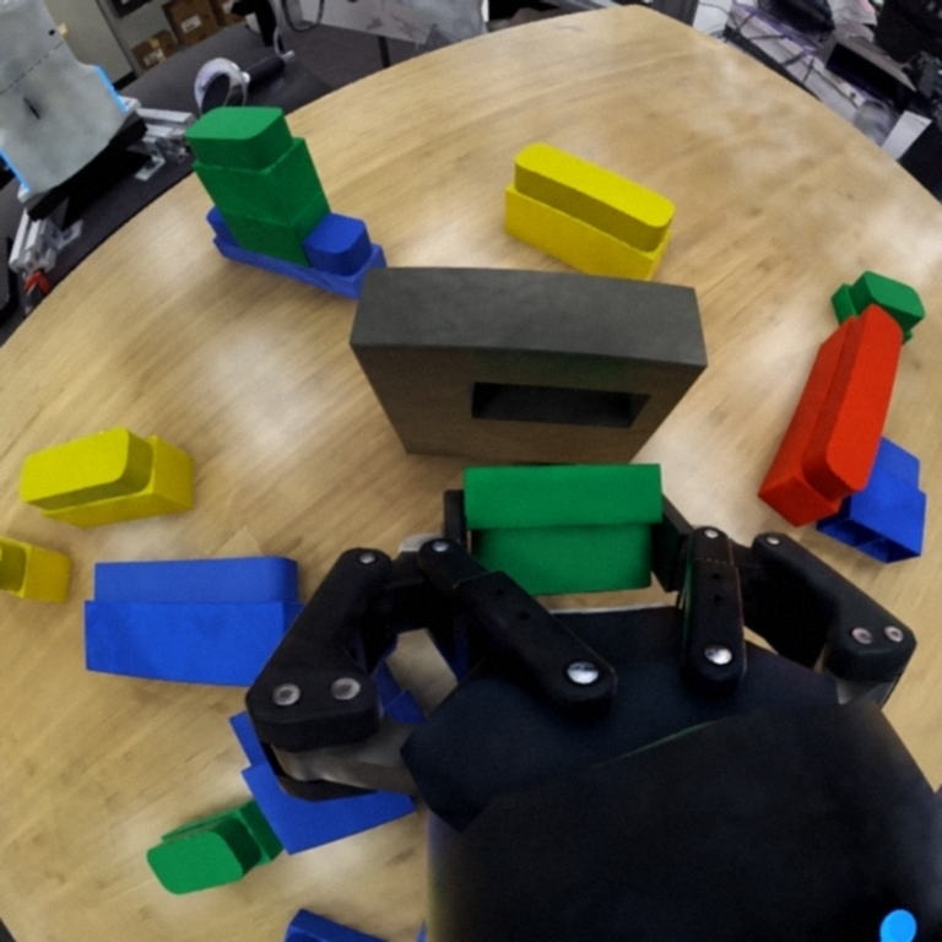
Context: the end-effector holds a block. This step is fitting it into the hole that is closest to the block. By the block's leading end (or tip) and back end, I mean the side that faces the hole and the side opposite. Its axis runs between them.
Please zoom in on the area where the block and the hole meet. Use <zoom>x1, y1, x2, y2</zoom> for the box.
<zoom>370, 270, 760, 660</zoom>
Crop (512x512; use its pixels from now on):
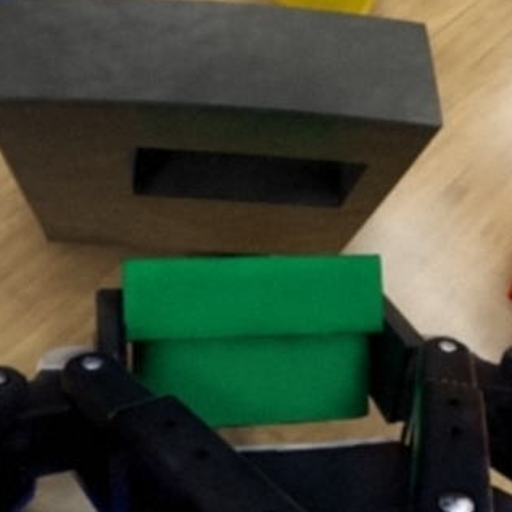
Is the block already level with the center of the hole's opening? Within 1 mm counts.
no
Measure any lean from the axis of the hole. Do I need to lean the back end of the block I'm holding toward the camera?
Yes.
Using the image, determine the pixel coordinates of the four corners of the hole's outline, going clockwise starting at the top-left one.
[127, 146], [369, 163], [339, 208], [133, 195]
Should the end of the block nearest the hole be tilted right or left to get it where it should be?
right
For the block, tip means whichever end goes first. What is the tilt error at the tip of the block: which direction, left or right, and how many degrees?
Left, 4°
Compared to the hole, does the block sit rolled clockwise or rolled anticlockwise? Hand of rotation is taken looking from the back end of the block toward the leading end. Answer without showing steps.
clockwise
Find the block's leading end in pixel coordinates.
[245, 265]
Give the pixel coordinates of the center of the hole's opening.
[244, 179]
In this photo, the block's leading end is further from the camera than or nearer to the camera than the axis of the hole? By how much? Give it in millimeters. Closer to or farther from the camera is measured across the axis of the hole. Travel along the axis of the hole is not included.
5 mm nearer
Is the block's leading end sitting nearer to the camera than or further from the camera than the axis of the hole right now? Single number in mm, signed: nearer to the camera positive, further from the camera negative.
5
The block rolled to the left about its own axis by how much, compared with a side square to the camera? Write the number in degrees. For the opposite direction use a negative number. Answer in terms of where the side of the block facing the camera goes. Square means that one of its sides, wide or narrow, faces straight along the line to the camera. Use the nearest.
-10
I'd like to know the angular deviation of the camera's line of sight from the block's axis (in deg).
83
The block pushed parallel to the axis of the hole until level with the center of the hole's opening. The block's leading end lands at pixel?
[247, 171]
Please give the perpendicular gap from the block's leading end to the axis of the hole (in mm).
5
